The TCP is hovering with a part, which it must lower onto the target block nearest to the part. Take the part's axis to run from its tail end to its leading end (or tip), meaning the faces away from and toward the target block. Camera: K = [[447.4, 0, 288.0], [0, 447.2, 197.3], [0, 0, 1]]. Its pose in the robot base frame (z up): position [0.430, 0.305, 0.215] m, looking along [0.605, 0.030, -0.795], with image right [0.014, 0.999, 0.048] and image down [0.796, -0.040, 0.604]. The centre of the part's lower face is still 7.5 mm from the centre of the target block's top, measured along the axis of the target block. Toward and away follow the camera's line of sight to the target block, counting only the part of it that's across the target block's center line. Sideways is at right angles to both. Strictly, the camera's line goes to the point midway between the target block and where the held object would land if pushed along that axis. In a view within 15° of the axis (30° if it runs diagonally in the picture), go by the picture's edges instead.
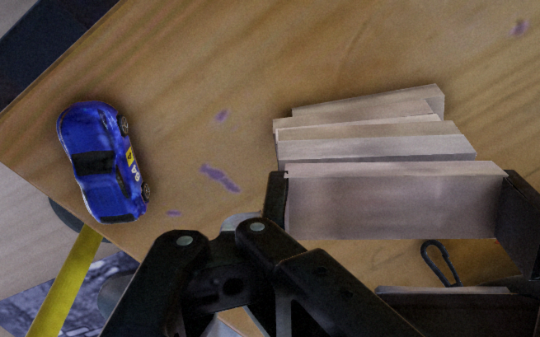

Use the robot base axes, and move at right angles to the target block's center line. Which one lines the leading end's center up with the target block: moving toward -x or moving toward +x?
+x

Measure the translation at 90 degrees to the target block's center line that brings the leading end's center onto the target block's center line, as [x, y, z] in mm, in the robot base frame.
[0.8, -2.4, 0.0]

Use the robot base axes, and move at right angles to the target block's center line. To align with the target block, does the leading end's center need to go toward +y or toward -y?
-y

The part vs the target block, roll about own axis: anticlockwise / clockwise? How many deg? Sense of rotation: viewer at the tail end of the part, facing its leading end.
0°

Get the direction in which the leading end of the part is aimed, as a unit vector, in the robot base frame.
[0.24, 0.07, -0.97]

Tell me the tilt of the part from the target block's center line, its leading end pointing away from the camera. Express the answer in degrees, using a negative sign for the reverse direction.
14

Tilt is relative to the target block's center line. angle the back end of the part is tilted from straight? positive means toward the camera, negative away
+14°

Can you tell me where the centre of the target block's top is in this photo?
(374, 183)

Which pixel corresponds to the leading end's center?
(385, 192)

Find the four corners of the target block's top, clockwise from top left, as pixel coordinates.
(277, 159), (478, 151), (463, 204), (278, 211)

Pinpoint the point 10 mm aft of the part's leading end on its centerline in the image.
(390, 203)

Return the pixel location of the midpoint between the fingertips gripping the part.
(384, 184)

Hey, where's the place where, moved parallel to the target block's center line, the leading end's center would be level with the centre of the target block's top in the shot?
(381, 181)

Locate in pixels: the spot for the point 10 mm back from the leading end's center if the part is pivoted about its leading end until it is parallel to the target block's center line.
(391, 209)
